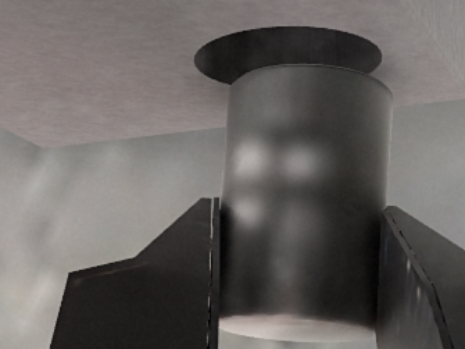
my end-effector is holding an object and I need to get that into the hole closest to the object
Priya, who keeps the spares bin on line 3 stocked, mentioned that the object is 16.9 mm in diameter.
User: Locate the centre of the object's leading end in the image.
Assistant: (310, 90)

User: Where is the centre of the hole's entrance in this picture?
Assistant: (287, 60)

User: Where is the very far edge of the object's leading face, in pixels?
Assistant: (310, 116)

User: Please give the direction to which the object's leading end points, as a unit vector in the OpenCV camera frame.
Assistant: [0.08, -0.99, 0.08]

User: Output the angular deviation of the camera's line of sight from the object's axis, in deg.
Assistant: 71

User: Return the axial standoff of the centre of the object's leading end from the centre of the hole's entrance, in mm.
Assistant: 1.2

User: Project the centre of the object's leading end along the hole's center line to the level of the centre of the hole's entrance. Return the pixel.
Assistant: (311, 78)

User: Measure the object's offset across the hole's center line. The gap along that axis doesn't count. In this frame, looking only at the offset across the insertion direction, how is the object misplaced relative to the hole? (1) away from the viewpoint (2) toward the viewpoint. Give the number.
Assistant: 1

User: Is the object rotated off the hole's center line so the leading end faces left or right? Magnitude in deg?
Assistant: 4° right

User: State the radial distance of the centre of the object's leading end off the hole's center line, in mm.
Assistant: 6.1
